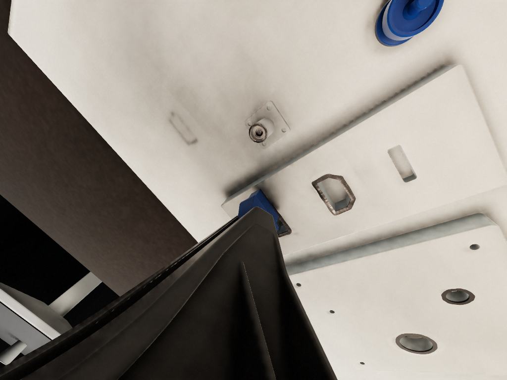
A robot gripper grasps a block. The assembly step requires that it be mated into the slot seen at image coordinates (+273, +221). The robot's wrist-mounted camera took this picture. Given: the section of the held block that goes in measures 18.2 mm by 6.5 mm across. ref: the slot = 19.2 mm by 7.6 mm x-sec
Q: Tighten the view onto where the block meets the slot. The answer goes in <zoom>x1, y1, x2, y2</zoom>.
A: <zoom>220, 150, 350, 280</zoom>
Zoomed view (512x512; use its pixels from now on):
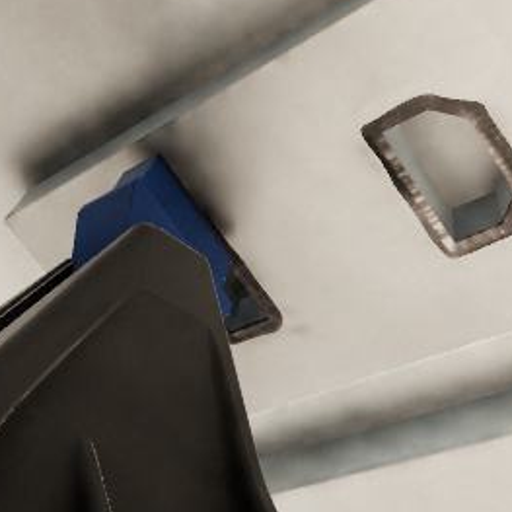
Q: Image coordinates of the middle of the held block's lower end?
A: x=179, y=214
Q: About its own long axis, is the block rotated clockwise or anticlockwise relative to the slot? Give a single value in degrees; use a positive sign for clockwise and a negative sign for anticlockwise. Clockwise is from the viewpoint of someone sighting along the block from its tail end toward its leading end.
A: 1
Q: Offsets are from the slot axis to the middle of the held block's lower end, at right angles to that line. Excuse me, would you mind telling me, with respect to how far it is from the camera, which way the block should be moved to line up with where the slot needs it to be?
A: Farther from the camera
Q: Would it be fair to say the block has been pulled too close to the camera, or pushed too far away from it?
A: pulled
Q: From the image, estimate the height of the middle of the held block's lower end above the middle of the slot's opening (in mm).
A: 2.5 mm
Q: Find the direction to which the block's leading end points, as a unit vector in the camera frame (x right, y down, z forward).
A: [0.32, -0.45, 0.83]
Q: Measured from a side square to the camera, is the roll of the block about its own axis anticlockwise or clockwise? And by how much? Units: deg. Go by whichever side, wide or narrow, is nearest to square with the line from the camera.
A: clockwise, 31°
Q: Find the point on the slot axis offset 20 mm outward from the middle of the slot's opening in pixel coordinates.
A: x=178, y=373
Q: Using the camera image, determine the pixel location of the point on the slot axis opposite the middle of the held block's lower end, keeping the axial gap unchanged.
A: x=208, y=290
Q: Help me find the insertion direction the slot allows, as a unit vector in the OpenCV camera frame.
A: [0.30, -0.46, 0.83]
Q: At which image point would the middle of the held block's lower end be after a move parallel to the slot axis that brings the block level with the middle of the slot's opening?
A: x=183, y=204
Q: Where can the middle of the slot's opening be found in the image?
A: x=212, y=279
